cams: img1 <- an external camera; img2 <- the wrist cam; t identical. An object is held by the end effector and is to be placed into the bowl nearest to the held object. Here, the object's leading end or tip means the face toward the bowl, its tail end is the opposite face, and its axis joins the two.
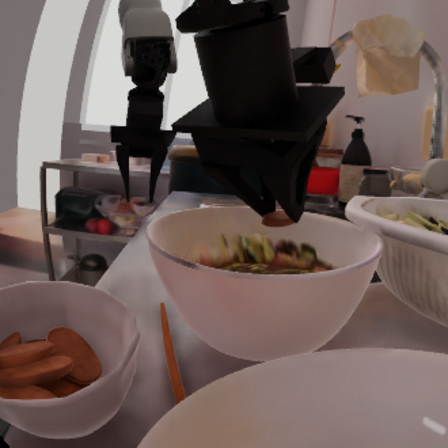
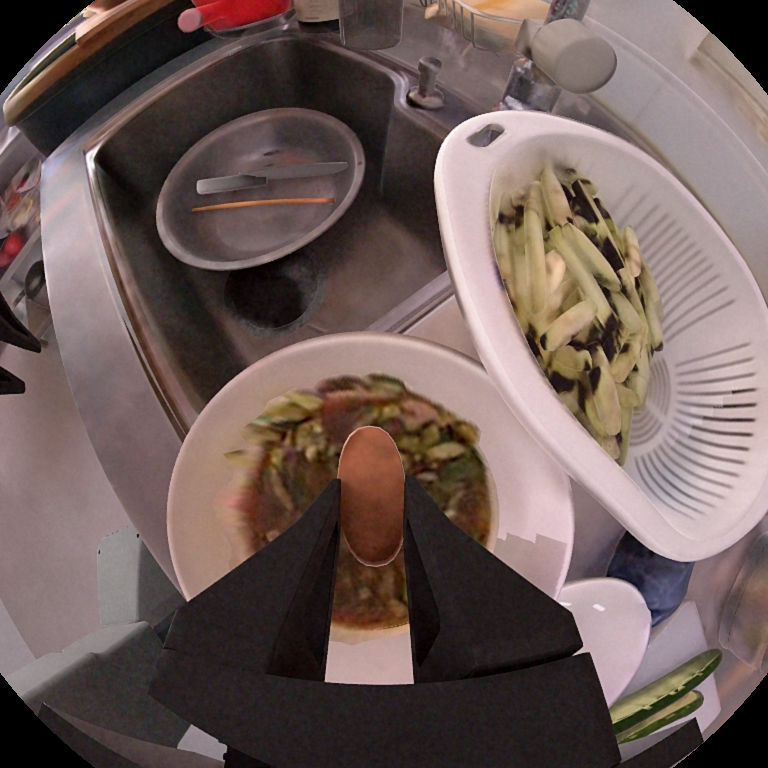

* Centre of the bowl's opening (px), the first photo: (264, 230)
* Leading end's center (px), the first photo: (281, 221)
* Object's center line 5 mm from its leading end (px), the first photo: (282, 215)
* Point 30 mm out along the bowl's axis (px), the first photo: (266, 190)
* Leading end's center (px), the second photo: (372, 501)
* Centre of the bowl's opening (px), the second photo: (367, 560)
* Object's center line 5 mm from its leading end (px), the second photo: (372, 503)
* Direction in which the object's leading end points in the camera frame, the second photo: [-0.02, 0.16, 0.99]
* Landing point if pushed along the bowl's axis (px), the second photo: (372, 499)
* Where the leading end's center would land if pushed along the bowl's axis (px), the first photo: (281, 224)
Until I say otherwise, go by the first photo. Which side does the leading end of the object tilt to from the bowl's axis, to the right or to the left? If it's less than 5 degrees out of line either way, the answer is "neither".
neither
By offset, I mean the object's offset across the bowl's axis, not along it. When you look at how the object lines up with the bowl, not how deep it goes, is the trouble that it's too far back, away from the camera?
Yes
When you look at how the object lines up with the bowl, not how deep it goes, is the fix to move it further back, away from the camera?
No
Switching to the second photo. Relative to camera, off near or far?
Near
